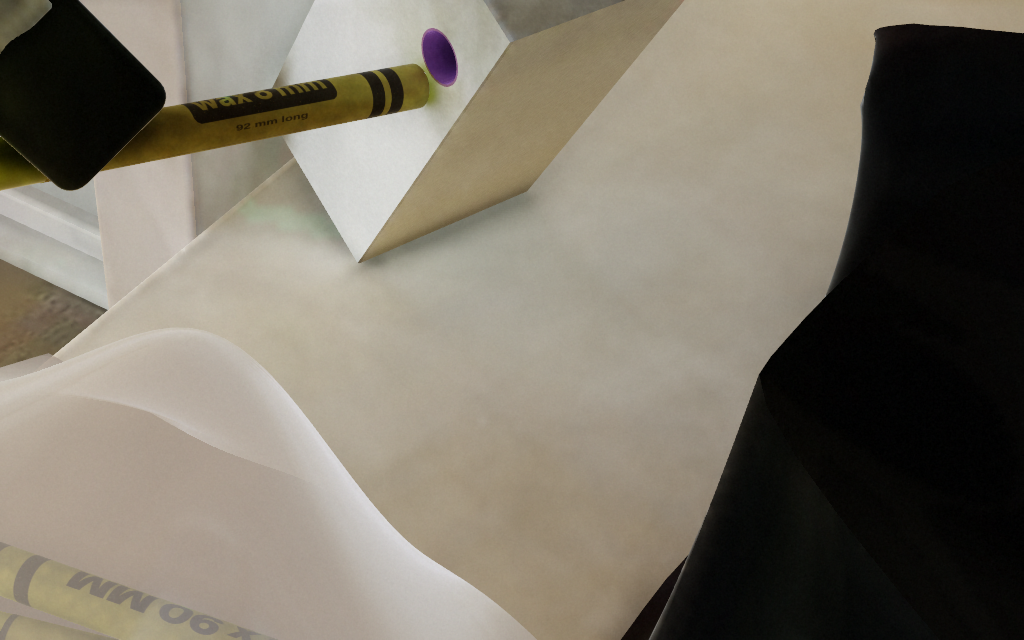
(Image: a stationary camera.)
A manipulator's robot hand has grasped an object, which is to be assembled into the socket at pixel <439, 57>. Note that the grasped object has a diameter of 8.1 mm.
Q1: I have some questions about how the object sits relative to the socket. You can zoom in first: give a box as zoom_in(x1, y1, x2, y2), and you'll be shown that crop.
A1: zoom_in(270, 0, 500, 230)
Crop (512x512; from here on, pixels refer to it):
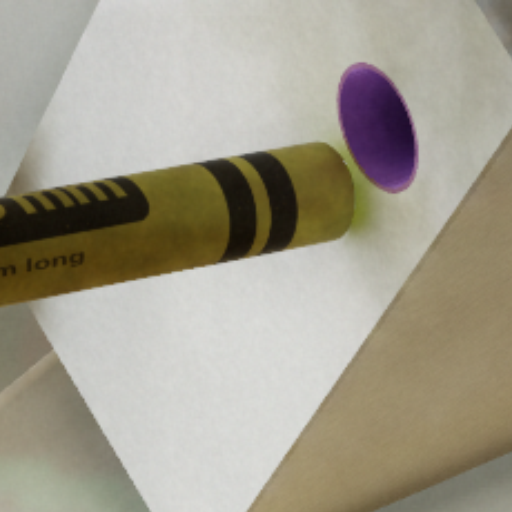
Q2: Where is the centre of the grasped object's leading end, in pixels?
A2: x=327, y=190
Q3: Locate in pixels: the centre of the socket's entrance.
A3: x=377, y=128
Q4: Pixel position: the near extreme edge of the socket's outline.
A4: x=408, y=116
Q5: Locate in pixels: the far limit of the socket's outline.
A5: x=347, y=139
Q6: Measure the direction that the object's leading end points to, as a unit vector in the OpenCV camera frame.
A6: [0.75, -0.23, 0.61]
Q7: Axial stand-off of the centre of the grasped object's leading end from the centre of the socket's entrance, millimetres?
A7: 1 mm
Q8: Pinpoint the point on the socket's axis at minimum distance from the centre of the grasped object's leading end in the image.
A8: x=368, y=131
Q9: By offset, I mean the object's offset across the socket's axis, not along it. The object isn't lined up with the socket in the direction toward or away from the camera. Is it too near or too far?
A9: Too far
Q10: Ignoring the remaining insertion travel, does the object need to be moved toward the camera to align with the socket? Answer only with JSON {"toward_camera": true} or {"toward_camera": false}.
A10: {"toward_camera": true}
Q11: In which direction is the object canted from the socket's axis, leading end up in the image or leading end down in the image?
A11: Down
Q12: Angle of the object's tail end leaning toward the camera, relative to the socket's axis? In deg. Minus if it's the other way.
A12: 6
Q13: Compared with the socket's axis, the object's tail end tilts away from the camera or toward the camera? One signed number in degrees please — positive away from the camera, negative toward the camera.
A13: -6
